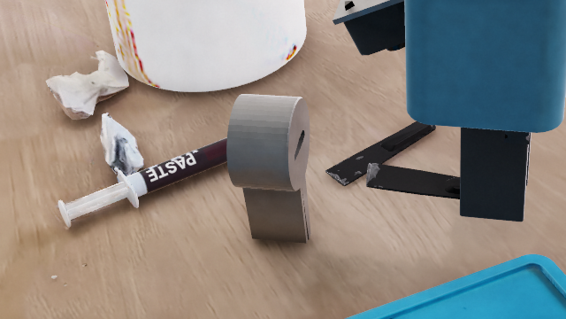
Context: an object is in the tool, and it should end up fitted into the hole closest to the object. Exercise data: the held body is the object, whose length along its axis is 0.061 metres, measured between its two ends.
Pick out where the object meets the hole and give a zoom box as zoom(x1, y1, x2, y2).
zoom(270, 10, 520, 260)
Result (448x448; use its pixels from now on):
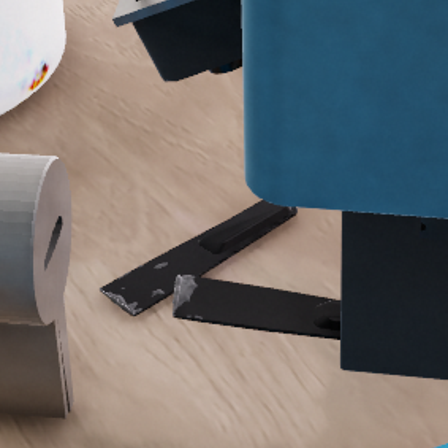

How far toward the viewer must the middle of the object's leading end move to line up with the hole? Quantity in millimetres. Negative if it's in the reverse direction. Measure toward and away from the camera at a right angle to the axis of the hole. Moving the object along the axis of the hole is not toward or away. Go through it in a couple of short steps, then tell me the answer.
Leading end at (171, 294), hole at (53, 241)
Gap along the axis ≈ 26.7 mm
Pushed straight in, it lands at (53, 285)
Its miss has a component of 3.3 px away from the viewer
Scale that way ≈ 1.01 px/mm
Offset = 3.3 / 1.01 = 3.3 mm
Final answer: +3.3

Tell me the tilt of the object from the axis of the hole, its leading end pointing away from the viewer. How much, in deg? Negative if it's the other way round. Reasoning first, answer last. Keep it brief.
If it were straight, the object would be seen about 80° from end-on
It's seen about 83° from end-on
Its tail end leans 83 - 80 = 3° away from the viewer, so its leading end points toward the viewer
Final answer: -3

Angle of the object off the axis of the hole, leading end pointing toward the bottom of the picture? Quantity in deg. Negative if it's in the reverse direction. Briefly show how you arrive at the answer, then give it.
Leading end at (171, 294)
30 mm back along its center line: (307, 313)
If it were straight, that would be at (308, 303)
The difference has a component of 10.2 px toward the bottom of the picture
At about 4.62 px/mm, that's 10.2 / 4.62 = 2.2 mm
Its tail end leans asin(2.2 / 30) = 4° that way, so its leading end points toward the top of the picture
Final answer: -4
